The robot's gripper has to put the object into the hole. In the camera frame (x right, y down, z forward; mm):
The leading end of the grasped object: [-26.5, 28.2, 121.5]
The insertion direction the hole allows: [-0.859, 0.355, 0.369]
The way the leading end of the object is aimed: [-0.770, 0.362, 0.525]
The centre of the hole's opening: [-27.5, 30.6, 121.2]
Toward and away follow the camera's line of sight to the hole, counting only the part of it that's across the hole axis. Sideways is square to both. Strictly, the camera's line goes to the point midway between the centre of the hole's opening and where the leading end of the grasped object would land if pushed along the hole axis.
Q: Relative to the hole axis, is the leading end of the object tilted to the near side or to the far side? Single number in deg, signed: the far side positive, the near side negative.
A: +10.3
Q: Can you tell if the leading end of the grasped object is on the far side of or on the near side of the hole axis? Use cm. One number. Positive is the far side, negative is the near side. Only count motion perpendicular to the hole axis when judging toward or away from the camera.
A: +0.06
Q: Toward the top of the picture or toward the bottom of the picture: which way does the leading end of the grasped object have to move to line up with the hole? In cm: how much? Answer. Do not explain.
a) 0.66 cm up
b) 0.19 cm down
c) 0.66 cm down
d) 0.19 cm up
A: b
